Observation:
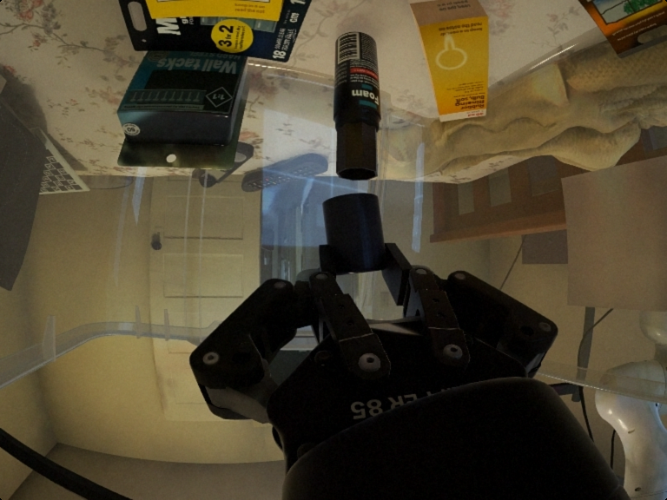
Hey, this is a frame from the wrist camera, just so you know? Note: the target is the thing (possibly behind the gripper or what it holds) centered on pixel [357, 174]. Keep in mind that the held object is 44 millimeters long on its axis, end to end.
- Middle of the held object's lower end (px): (350, 201)
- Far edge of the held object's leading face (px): (350, 207)
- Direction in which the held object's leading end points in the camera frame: [-0.12, -0.99, 0.08]
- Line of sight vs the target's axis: 71.2°
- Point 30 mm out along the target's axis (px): (357, 217)
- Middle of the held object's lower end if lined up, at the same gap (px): (357, 206)
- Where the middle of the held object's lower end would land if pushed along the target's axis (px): (350, 167)
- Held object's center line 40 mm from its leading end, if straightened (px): (349, 266)

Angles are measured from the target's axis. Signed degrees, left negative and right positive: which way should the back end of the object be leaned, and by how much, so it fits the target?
-7.9°

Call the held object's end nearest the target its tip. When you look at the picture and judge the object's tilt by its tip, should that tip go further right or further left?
The tip should go further right.

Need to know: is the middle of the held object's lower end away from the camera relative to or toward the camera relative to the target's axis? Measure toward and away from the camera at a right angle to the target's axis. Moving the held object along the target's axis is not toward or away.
Toward

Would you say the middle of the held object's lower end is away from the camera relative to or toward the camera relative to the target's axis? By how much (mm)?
Toward, 13.9 mm

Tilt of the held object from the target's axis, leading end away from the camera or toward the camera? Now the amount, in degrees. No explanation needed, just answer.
Away, 0.7°

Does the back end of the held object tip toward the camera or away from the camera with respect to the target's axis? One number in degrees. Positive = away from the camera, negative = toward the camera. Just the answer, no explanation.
-0.7
